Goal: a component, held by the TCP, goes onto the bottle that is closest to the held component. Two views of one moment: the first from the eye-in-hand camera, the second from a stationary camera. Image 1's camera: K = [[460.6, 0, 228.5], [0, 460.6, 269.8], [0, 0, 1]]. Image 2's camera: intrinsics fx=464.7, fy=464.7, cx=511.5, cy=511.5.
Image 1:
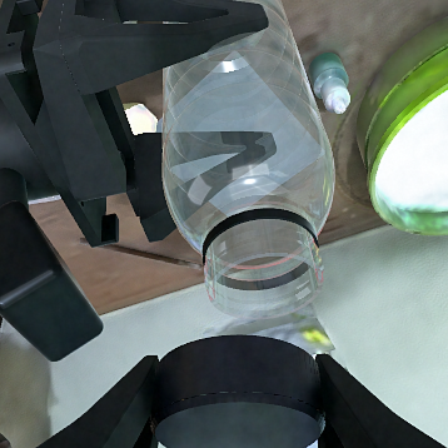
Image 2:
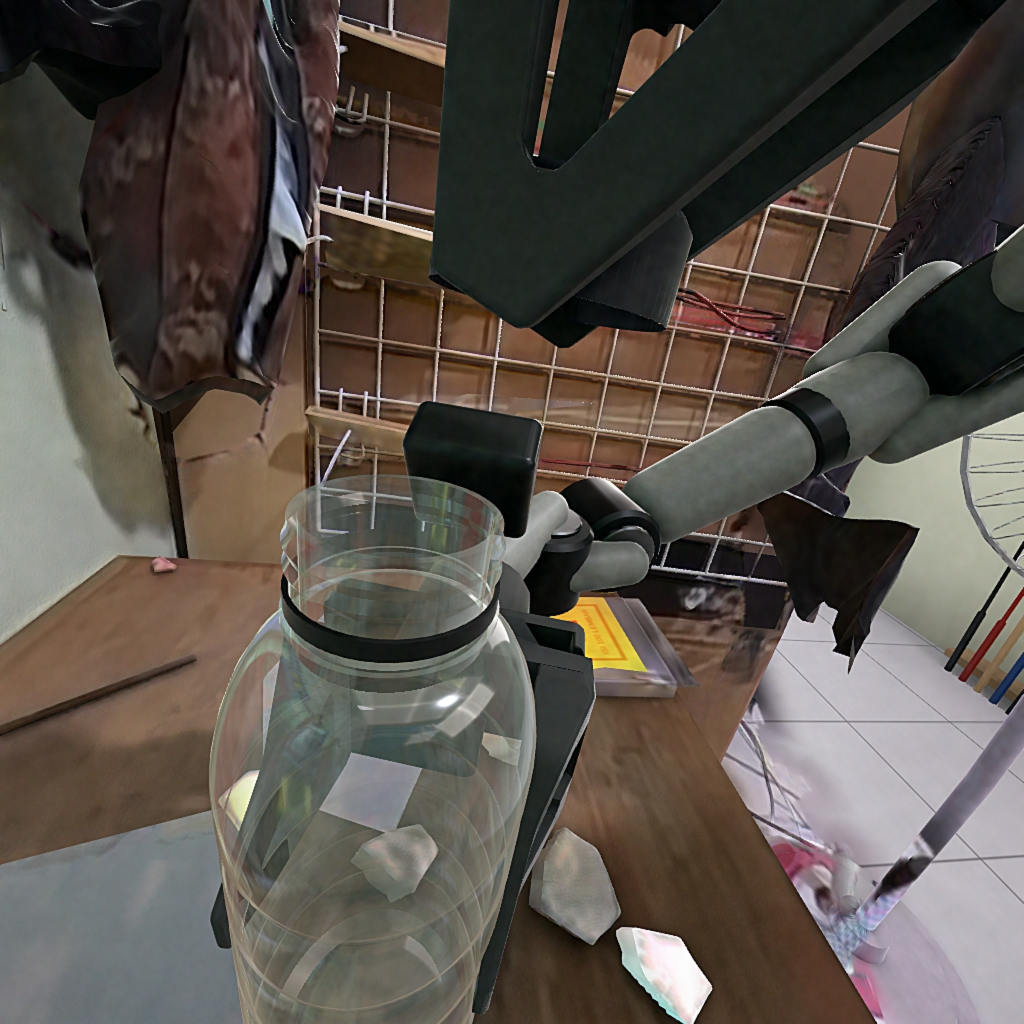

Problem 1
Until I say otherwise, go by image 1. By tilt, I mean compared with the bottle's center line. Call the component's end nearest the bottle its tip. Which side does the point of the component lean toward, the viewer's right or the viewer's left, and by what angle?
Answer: The viewer's right, 3.8°
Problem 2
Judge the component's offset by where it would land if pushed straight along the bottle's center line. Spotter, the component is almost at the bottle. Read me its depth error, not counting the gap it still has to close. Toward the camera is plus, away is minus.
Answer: +18 mm
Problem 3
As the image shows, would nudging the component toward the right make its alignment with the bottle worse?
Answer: No
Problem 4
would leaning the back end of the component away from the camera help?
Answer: yes
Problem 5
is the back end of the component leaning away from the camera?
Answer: no
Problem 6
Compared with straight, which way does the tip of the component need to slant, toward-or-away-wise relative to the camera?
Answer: Toward the camera
